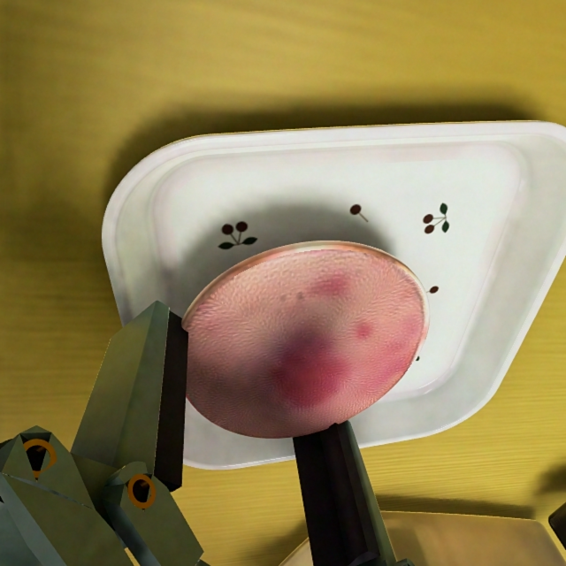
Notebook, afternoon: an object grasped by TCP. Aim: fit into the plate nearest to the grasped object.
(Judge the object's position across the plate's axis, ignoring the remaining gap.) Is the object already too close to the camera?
Yes

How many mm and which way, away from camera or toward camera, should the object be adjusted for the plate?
10 mm away from the camera.

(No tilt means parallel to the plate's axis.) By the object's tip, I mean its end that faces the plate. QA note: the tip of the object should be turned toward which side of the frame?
Right

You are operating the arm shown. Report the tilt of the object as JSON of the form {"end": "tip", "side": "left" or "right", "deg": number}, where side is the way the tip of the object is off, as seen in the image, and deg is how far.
{"end": "tip", "side": "left", "deg": 1.7}

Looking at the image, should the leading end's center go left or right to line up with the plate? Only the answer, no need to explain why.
right

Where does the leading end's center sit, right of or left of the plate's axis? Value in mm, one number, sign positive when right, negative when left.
-16

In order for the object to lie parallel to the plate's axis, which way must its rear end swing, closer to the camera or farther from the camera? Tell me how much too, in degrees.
1.2° farther

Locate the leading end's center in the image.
(305, 350)

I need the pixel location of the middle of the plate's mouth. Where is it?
(350, 338)

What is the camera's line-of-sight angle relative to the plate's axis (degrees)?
49.0

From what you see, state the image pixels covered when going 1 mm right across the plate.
2.8

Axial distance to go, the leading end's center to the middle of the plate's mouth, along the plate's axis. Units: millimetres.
7 mm

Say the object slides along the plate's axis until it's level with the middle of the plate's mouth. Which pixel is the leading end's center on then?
(300, 335)
